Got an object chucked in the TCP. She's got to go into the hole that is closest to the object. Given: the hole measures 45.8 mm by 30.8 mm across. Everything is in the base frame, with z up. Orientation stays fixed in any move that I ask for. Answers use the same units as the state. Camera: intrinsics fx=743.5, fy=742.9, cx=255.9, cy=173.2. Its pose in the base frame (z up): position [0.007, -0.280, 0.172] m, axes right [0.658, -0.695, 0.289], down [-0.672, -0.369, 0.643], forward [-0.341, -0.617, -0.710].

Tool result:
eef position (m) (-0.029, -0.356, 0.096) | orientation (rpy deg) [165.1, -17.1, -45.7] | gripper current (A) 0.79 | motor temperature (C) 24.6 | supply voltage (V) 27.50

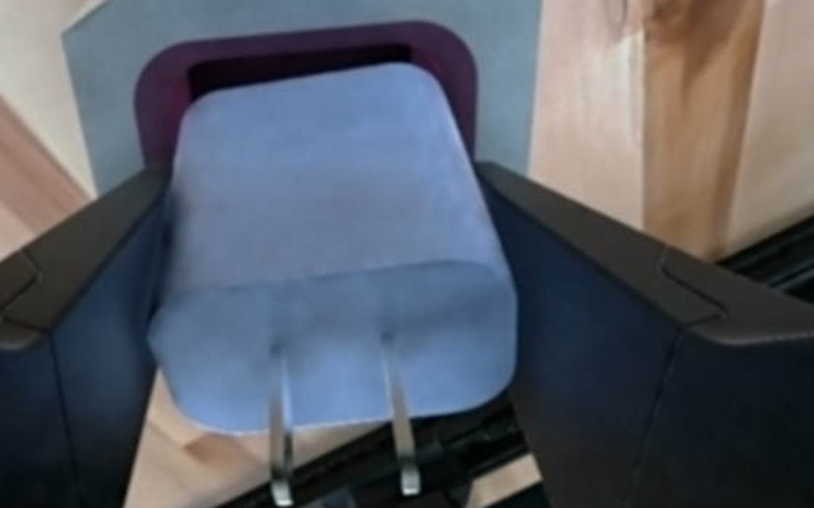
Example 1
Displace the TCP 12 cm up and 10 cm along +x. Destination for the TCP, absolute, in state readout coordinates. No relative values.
(0.071, -0.356, 0.216)
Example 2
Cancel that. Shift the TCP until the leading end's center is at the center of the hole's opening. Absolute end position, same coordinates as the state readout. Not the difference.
(-0.030, -0.357, 0.092)
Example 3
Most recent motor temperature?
24.6 C
